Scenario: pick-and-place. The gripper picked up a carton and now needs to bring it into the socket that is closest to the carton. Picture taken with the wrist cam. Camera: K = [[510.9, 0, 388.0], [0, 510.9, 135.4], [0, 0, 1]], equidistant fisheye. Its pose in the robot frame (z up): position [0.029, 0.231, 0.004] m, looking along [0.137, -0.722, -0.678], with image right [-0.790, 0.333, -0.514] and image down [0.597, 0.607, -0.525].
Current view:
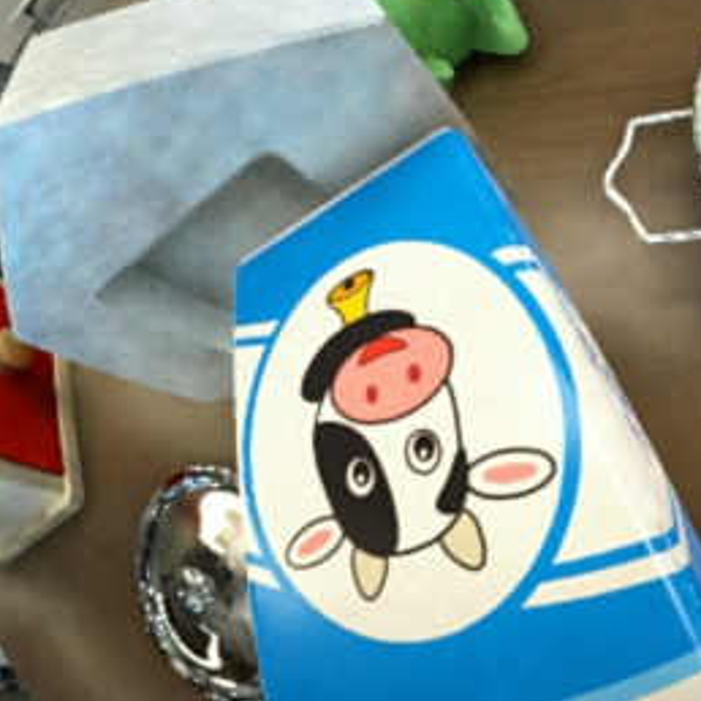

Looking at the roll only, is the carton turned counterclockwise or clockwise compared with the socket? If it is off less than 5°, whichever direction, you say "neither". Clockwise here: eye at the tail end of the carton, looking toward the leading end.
neither
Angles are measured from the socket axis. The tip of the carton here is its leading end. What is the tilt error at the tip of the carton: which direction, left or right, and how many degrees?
Right, 7°
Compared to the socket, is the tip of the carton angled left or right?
Right.
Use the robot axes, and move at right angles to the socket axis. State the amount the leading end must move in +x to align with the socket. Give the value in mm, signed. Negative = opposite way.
+20.2
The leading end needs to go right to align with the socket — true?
no
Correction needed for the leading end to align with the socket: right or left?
left
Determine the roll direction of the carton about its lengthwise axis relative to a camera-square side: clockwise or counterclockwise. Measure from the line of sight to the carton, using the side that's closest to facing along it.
counterclockwise
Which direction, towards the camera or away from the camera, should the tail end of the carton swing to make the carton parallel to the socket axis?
away
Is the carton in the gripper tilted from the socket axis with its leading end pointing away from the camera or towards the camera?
away
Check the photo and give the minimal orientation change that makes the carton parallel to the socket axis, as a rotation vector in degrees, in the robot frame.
[-10, 0, 3]
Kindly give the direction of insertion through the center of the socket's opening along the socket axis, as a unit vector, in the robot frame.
[0.00, -1.00, 0.00]
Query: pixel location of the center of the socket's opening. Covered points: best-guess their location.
(259, 282)
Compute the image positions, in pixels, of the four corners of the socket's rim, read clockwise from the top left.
(88, 297), (267, 145), (419, 260), (258, 363)
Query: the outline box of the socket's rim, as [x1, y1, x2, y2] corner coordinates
[88, 145, 419, 363]
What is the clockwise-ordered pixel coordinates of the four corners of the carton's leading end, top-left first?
(230, 260), (448, 116), (545, 255), (371, 355)
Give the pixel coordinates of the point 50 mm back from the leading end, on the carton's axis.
(503, 574)
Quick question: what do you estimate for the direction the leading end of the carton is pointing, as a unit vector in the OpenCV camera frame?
[-0.20, -0.54, 0.82]
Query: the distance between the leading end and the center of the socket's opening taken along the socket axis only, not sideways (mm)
4.3 mm
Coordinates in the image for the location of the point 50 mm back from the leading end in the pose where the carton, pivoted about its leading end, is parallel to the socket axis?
(546, 558)
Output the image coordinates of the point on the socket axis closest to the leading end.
(264, 304)
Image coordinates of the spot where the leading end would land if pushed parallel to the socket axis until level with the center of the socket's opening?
(393, 242)
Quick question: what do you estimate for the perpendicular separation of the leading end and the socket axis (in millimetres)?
23.1 mm
